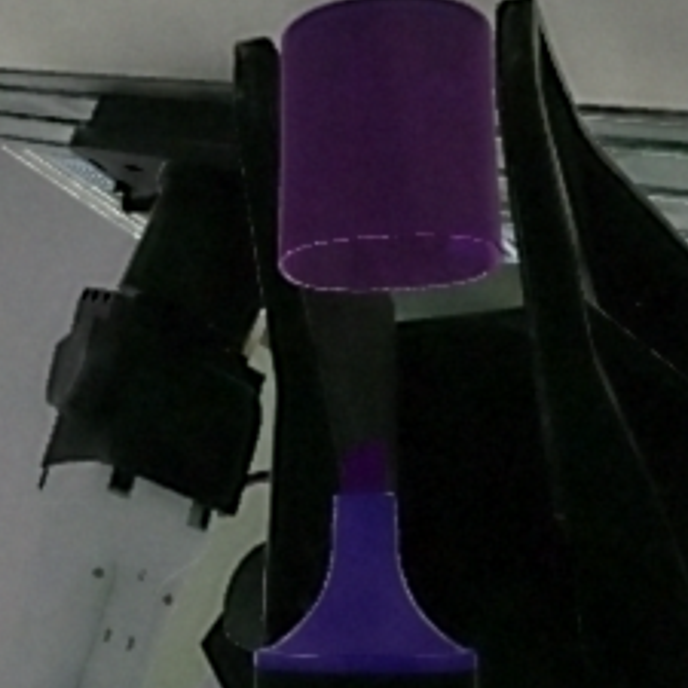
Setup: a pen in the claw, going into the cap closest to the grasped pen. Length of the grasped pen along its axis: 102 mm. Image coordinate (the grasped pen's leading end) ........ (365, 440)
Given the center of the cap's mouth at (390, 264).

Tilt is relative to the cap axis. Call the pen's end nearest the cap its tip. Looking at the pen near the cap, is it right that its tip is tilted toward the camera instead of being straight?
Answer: Yes
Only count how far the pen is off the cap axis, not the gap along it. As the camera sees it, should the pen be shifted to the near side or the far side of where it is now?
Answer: the near side
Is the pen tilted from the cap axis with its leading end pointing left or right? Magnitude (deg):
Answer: 1 degree right
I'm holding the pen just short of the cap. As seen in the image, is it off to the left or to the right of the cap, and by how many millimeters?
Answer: To the left, 3 mm
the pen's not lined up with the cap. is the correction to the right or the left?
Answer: to the right
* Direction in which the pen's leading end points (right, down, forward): [0.00, -1.00, -0.01]
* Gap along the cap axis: 20 mm
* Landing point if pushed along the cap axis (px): (363, 287)
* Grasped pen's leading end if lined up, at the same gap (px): (393, 424)
